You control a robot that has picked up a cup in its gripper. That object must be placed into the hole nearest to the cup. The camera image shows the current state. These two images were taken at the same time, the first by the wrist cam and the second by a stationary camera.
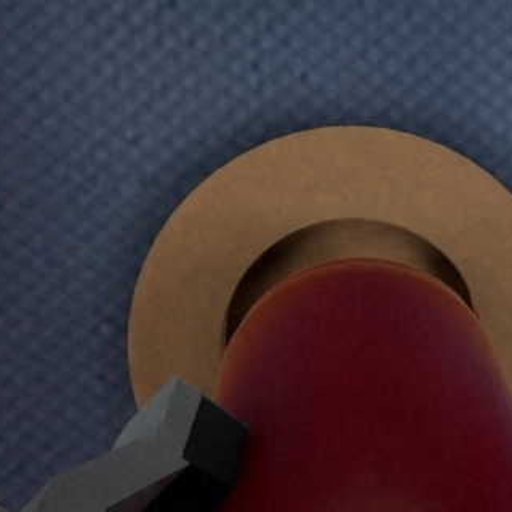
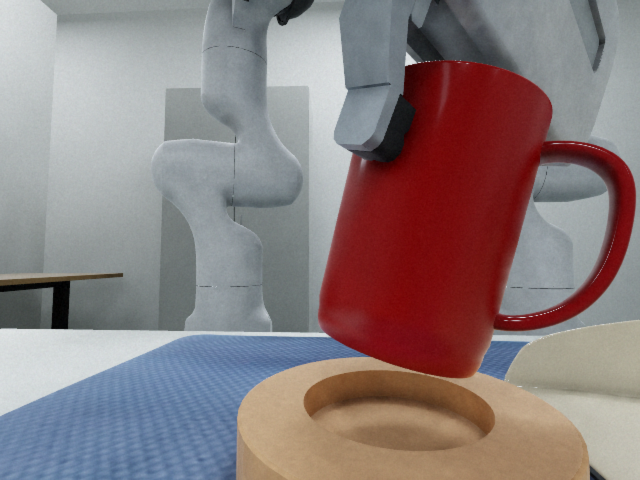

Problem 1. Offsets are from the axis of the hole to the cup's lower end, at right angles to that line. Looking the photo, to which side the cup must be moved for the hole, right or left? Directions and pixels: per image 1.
Left
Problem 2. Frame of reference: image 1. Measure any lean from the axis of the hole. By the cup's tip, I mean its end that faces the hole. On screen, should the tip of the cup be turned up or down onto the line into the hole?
down
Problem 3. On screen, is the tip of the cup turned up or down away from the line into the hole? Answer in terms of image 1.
up
